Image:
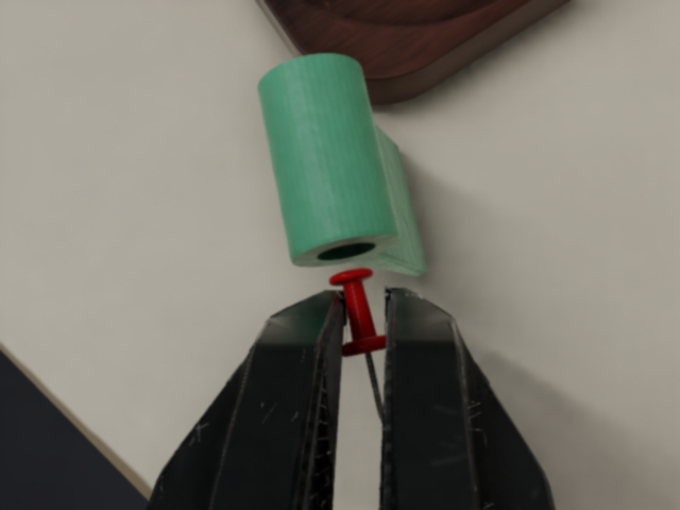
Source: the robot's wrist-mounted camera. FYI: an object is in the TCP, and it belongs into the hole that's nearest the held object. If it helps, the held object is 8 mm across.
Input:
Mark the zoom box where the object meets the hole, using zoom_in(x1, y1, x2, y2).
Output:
zoom_in(230, 230, 470, 470)
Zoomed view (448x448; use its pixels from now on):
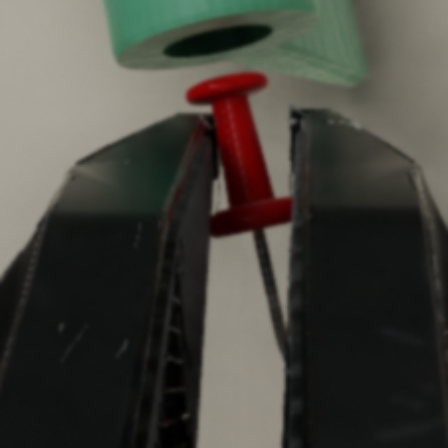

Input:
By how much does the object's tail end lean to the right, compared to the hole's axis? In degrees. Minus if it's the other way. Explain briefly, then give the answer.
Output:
Leading end at (224, 76)
20 mm back along its center line: (277, 319)
If it were straight, that would be at (276, 320)
The difference has a component of 1.8 px to the right
At about 12.61 px/mm, that's 1.8 / 12.61 = 0.1 mm
Its tail end leans asin(0.1 / 20) = 0° that way
=> 0

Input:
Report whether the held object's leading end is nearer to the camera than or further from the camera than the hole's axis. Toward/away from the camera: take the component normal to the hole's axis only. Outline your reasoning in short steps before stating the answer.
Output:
Leading end at (224, 76), hole at (218, 41)
Gap along the axis ≈ 3.4 mm
Pushed straight in, it lands at (215, 36)
Its miss has a component of 5.9 px nearer to the camera
Scale that way ≈ 2.55 px/mm
Offset = 5.9 / 2.55 = 2.3 mm
=> nearer

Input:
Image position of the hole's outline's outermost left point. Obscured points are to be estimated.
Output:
(162, 53)

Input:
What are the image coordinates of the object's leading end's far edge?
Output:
(225, 80)

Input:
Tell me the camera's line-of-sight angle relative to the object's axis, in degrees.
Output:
83°

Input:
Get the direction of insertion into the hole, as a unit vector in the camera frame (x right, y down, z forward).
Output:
[-0.20, -0.96, 0.21]

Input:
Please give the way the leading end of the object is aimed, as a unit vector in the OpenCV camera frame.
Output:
[-0.21, -0.97, 0.15]
